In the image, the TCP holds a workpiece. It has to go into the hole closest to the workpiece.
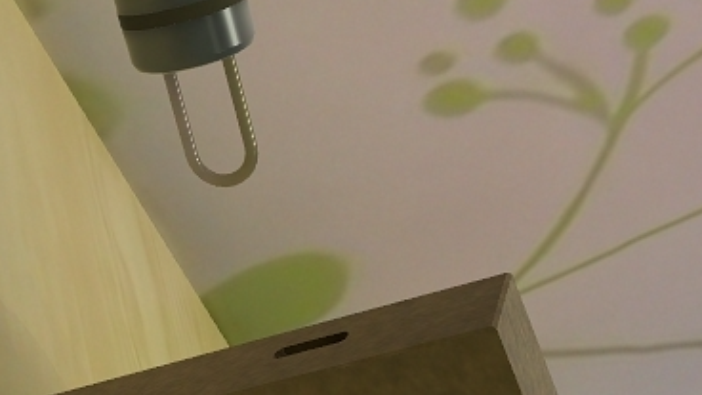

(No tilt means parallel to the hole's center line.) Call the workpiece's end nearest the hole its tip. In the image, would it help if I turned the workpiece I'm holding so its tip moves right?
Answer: Yes

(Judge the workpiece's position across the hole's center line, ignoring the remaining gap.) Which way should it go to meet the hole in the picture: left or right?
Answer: Right

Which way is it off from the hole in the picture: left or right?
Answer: Left
